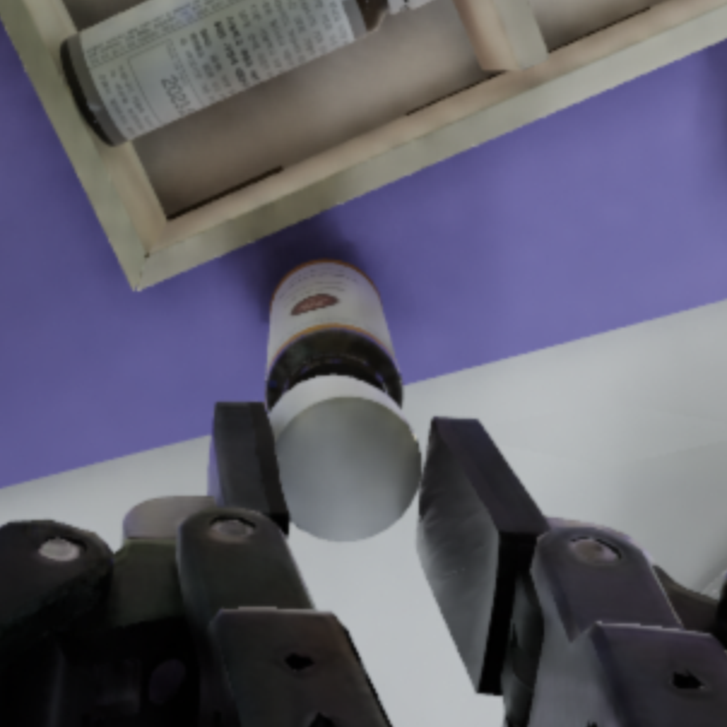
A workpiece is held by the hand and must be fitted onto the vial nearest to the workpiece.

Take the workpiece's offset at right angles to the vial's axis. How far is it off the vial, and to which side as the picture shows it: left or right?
1.0 mm to the left
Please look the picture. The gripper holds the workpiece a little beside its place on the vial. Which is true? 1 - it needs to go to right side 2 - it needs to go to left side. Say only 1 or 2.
1
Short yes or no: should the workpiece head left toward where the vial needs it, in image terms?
No
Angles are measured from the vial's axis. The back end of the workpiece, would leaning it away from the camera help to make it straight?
Yes
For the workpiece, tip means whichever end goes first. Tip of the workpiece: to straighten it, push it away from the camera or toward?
Toward
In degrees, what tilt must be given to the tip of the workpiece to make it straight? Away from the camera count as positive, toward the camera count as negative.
-4°
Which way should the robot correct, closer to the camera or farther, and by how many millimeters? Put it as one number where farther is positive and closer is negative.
+3.8 mm
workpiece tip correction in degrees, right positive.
7
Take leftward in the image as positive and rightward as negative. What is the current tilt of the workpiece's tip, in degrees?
7°
